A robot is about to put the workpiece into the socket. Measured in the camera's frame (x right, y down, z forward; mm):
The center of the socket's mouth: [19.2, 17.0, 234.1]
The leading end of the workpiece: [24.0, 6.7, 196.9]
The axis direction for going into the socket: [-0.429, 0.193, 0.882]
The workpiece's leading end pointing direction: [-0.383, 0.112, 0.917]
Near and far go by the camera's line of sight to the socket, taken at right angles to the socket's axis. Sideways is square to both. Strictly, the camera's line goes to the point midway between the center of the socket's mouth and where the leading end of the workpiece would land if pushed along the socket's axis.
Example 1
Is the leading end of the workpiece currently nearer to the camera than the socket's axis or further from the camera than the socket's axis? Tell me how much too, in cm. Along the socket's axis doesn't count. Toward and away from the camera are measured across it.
1.10 cm nearer
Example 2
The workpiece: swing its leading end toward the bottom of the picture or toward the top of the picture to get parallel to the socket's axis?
down
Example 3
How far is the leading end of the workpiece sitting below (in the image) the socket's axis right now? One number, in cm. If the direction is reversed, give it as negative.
-0.57
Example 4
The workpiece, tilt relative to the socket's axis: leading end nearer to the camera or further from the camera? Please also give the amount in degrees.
4.2° further
